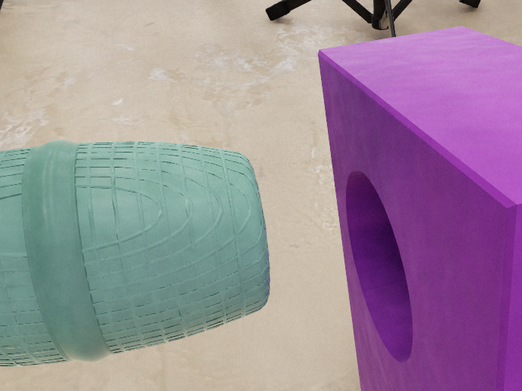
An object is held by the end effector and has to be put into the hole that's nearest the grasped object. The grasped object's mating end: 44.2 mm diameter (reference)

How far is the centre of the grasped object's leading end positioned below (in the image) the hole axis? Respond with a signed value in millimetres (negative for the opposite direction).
-14.7

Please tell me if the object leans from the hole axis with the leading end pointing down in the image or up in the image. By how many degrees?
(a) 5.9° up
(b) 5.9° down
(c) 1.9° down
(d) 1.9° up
b

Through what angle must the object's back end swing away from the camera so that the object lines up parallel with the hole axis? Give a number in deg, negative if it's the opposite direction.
+4.2

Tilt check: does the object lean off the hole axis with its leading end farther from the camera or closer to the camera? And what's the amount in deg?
4.2° farther

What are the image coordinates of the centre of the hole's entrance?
(375, 266)

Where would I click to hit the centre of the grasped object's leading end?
(261, 230)

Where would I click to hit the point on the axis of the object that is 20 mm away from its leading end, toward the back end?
(169, 241)

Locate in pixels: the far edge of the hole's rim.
(355, 267)

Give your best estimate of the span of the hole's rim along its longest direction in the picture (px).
199

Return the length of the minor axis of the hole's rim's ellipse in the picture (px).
46

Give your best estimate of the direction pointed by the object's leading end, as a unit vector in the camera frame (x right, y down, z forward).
[0.95, -0.14, 0.28]

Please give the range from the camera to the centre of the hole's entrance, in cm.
13.5 cm

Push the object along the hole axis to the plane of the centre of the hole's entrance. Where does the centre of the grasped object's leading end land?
(363, 206)

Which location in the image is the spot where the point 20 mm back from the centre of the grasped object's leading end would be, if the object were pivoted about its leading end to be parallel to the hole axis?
(171, 250)

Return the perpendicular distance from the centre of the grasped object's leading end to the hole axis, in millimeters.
14.9
